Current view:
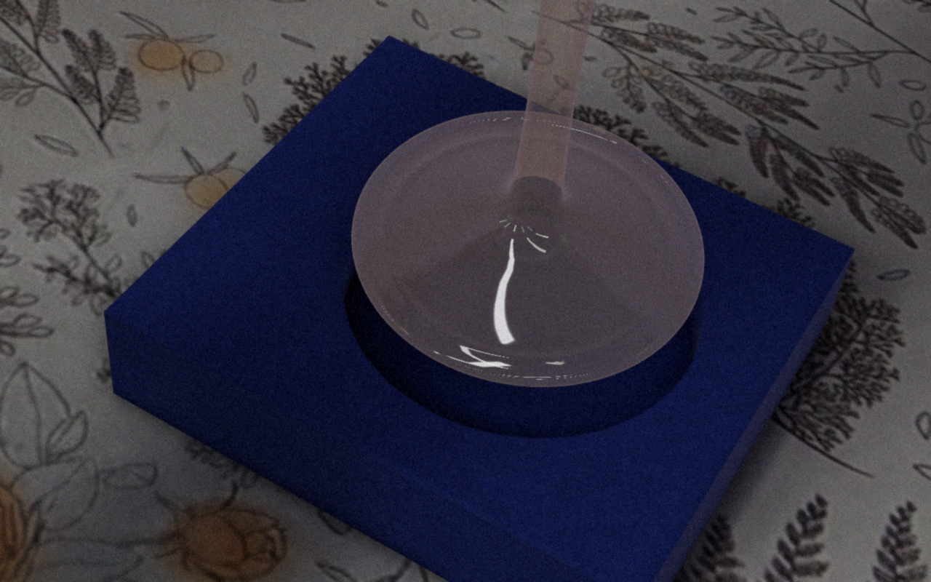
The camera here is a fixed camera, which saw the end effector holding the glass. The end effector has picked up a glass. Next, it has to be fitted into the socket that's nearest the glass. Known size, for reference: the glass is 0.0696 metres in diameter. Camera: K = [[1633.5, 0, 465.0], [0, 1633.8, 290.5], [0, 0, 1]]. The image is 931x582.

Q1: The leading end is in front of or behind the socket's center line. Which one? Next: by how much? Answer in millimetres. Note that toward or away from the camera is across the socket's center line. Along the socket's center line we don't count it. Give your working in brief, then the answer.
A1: Leading end at [527, 245], socket at [524, 291]
Gap along the axis ≈ 3.5 mm
Pushed straight in, it lands at [525, 257]
Its miss has a component of 34.6 px away from the viewer
Scale that way ≈ 3.72 px/mm
Offset = 34.6 / 3.72 = 9.3 mm
Final answer: 9.3 mm behind
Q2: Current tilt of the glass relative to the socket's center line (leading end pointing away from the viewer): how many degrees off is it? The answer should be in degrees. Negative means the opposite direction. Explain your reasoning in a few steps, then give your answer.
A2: If it were straight, the glass would be seen about 44° from end-on
It's seen about 40° from end-on
Its back end leans 44 - 40 = 4° toward the viewer, so its leading end points away from the viewer
Final answer: 4
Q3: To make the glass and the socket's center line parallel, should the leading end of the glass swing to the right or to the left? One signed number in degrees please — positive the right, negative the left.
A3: 0
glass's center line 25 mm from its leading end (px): [541, 159]
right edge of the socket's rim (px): [703, 322]
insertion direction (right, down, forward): [-0.09, 0.66, 0.74]
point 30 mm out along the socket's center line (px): [542, 182]
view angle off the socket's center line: 42°
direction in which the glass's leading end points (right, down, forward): [-0.07, 0.62, 0.78]
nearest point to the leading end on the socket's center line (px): [526, 280]
